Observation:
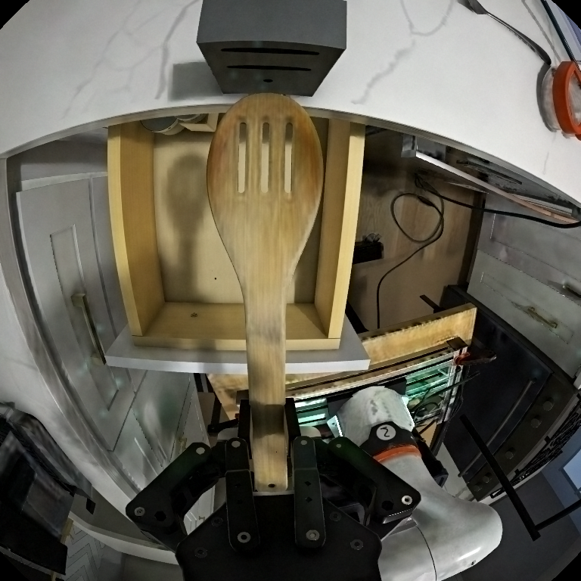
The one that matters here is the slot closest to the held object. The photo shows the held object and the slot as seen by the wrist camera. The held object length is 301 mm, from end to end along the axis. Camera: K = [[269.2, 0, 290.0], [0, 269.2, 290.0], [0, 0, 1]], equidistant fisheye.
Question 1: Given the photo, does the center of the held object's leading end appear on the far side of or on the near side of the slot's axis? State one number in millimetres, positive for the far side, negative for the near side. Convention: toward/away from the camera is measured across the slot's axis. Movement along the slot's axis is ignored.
0.3
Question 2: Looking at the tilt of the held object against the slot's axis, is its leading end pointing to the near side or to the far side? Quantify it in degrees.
10° to the far side
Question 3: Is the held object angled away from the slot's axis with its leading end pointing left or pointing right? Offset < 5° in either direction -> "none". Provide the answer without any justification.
none
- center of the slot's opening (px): (268, 67)
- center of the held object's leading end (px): (267, 93)
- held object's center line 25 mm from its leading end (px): (266, 132)
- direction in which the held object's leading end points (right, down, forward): [0.02, -0.97, -0.25]
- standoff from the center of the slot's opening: 16.2 mm
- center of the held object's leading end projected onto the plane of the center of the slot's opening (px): (269, 67)
